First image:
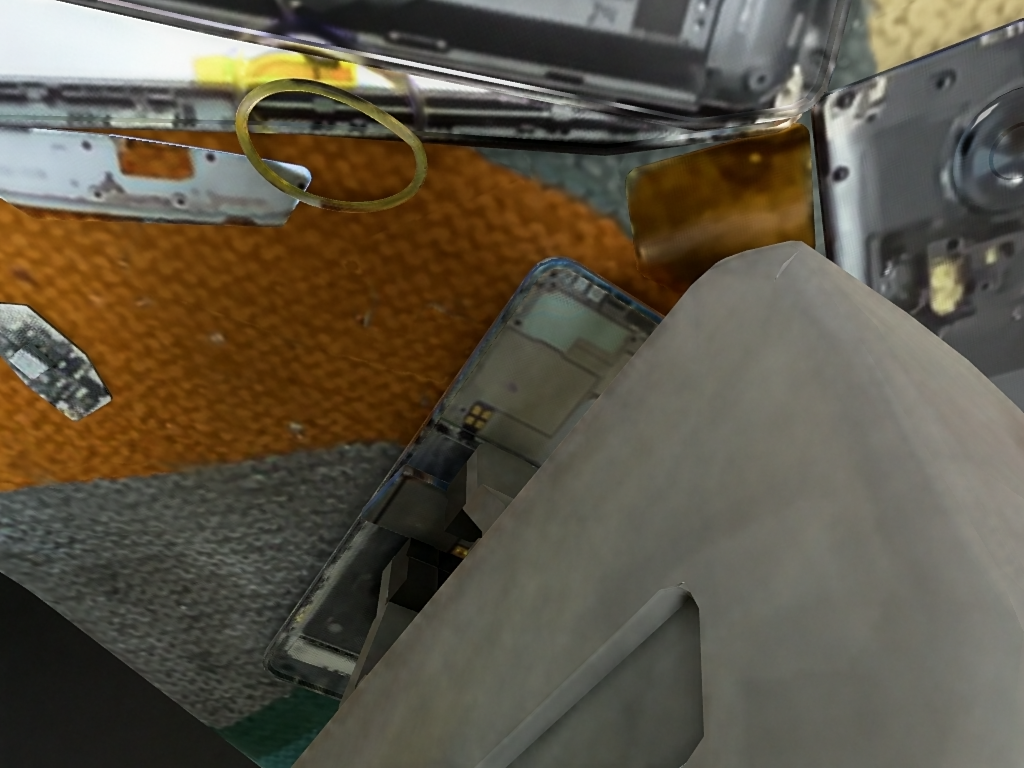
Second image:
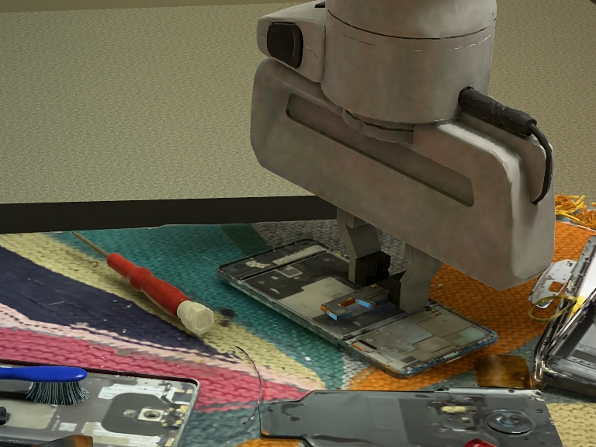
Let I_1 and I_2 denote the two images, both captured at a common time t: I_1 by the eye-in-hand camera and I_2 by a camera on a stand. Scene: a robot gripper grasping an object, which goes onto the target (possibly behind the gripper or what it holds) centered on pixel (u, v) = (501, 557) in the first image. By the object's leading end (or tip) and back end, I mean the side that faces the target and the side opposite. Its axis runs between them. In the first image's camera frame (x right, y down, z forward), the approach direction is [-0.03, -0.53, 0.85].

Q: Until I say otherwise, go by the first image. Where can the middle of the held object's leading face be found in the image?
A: (498, 537)
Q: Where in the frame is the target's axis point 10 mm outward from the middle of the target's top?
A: (502, 586)
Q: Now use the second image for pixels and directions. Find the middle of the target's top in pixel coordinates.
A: (353, 301)
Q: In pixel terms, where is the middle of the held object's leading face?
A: (372, 298)
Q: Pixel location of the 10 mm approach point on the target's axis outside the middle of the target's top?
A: (354, 284)
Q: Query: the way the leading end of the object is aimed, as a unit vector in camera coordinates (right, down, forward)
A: [-0.04, 0.90, 0.44]
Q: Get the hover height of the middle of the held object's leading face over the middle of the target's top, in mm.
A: 3.3 mm
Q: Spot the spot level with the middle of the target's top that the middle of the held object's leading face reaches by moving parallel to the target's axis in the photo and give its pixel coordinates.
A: (372, 303)
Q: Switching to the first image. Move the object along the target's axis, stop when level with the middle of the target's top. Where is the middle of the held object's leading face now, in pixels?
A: (497, 528)
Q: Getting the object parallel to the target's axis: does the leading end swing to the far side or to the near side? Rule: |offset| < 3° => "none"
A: none
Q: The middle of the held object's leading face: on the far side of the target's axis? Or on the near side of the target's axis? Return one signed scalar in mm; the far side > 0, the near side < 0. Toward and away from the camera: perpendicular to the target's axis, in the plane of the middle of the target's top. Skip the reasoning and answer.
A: -10.2
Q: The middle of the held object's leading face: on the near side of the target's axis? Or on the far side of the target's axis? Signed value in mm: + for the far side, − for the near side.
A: -10.2
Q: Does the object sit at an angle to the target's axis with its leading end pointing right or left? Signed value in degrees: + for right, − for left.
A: -1.4
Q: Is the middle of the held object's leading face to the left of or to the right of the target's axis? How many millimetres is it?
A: Left, 0.8 mm
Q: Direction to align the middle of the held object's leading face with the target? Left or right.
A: Right
